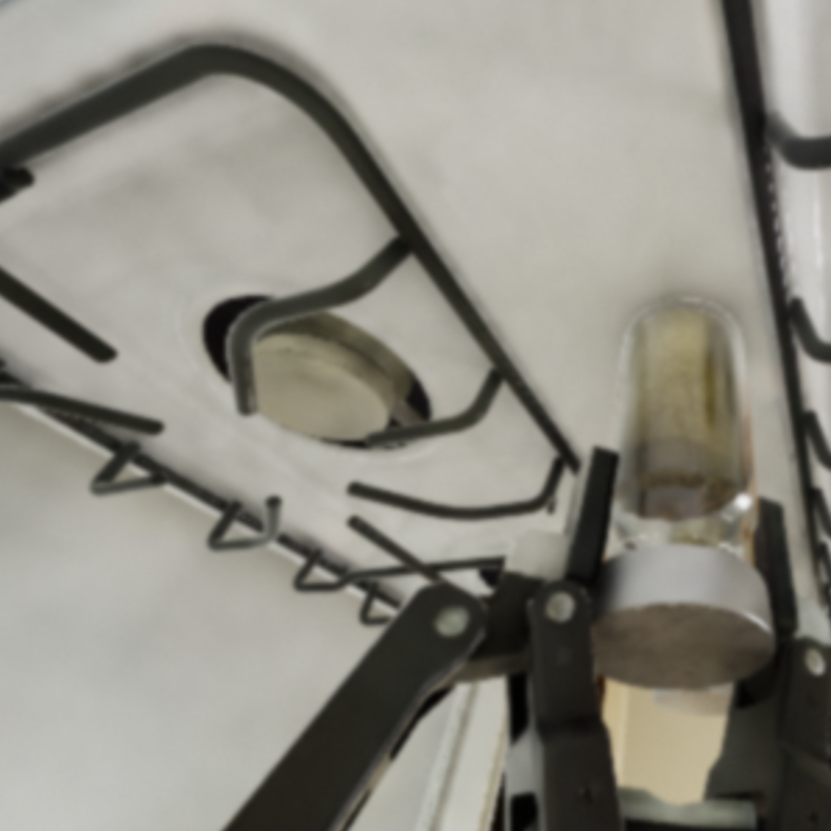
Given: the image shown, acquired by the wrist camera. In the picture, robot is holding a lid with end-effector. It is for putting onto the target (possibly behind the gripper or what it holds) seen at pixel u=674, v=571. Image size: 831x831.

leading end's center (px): (673, 596)
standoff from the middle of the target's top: 0.0056 m
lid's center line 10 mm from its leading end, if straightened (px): (672, 638)
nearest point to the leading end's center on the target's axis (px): (673, 593)
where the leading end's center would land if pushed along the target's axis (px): (674, 574)
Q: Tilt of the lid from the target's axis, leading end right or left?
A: left
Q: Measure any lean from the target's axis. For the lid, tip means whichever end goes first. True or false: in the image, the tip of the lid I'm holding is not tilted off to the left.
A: False
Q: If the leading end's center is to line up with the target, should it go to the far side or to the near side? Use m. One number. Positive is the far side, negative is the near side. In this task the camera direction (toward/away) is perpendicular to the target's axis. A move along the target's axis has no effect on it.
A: -0.0018
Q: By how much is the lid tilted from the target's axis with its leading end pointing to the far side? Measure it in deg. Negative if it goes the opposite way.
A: 6
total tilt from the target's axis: 7 deg
